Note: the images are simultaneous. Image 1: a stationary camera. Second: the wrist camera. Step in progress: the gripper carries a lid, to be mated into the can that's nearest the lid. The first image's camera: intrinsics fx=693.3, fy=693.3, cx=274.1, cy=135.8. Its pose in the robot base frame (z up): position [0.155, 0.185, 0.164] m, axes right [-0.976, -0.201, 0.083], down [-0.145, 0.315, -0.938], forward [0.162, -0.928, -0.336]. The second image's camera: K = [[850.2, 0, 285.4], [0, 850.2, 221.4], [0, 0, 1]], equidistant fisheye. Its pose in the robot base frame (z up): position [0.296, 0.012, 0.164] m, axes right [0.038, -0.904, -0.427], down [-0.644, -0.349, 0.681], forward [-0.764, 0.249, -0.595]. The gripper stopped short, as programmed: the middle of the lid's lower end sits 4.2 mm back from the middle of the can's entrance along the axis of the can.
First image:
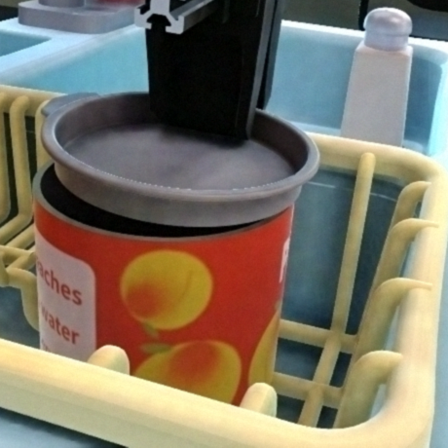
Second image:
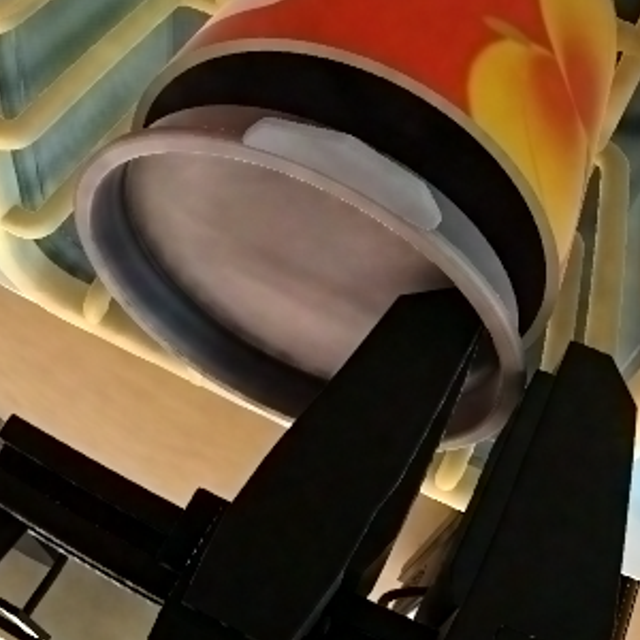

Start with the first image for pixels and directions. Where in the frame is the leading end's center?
(181, 167)

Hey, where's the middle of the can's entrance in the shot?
(167, 180)

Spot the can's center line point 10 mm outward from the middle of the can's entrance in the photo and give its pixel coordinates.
(169, 142)

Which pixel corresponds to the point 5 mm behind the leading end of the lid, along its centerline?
(183, 148)

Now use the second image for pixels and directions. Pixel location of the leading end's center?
(309, 271)

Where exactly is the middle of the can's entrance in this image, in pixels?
(330, 235)

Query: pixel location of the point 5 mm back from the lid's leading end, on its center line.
(294, 299)

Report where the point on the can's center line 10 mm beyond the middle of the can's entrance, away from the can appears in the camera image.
(299, 288)

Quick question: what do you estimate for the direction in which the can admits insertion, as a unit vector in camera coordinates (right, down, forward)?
[0.43, -0.68, 0.60]

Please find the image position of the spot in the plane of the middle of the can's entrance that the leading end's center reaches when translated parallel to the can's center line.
(322, 249)

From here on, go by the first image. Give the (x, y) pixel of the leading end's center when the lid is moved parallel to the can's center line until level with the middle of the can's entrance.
(180, 183)

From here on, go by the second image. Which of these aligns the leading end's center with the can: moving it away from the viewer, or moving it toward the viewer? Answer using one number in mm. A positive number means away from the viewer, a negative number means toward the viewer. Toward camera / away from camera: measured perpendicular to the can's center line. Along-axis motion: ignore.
-3.8

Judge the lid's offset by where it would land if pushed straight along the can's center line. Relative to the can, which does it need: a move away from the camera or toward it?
toward

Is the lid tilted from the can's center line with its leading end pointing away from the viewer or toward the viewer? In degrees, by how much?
Toward, 4°

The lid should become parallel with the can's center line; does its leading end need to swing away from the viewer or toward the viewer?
Away
